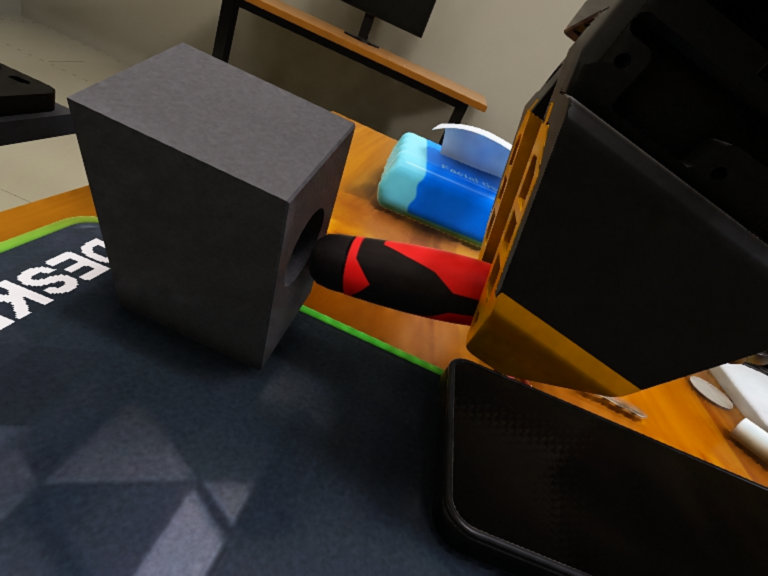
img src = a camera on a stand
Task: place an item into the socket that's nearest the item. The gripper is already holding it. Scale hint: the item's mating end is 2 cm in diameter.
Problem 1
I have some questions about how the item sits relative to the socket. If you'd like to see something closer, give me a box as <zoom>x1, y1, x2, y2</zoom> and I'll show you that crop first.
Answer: <zoom>180, 70, 500, 390</zoom>
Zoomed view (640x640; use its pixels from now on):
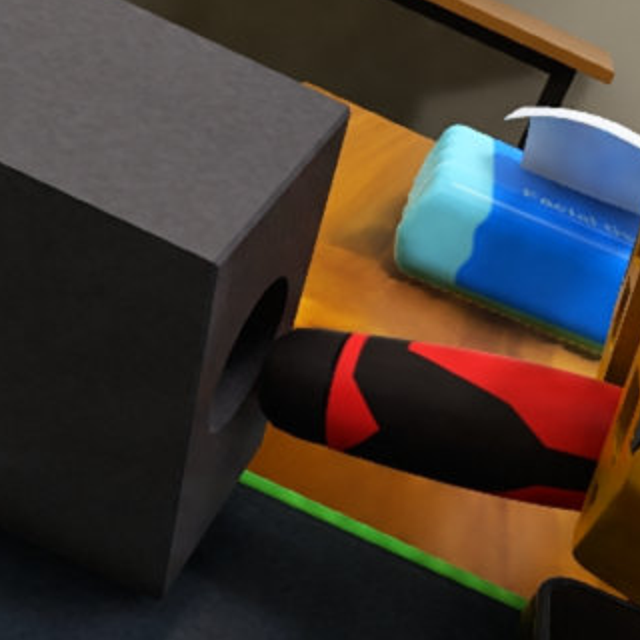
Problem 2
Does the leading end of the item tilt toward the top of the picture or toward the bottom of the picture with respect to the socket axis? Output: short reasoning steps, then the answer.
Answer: Leading end at [264, 372]
50 mm back along its center line: [589, 447]
If it were straight, that would be at [560, 512]
The difference has a component of 69.4 px toward the top of the picture
At about 6.73 px/mm, that's 69.4 / 6.73 = 10.3 mm
Its tail end leans asin(10.3 / 50) = 12° that way, so its leading end points toward the bottom of the picture
Answer: down
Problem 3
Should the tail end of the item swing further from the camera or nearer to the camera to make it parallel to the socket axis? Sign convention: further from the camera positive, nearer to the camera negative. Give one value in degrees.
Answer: 8
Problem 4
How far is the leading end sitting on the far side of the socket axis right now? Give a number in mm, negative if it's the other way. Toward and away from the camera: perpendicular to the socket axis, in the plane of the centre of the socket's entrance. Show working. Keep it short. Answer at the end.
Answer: Leading end at [264, 372], socket at [249, 354]
Gap along the axis ≈ 0.9 mm
Pushed straight in, it lands at [259, 370]
Its miss has a component of 15.0 px further from the camera
Scale that way ≈ 1.34 px/mm
Offset = 15.0 / 1.34 = 11.2 mm
Answer: 11.2
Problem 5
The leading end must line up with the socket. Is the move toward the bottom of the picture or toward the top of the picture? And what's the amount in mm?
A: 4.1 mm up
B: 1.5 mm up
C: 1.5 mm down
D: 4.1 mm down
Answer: B
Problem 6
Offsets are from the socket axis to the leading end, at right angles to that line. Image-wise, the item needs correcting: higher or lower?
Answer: Higher
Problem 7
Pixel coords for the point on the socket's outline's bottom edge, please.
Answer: [213, 431]
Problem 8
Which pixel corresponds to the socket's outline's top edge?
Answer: [286, 277]
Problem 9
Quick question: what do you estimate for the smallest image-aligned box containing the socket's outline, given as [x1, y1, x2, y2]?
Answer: [208, 276, 287, 431]
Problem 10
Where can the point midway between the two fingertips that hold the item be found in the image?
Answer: [612, 539]
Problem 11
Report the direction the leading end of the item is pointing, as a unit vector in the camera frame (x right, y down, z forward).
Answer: [-0.96, -0.23, 0.14]
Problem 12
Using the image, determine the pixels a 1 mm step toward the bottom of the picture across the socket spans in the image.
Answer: 7.1
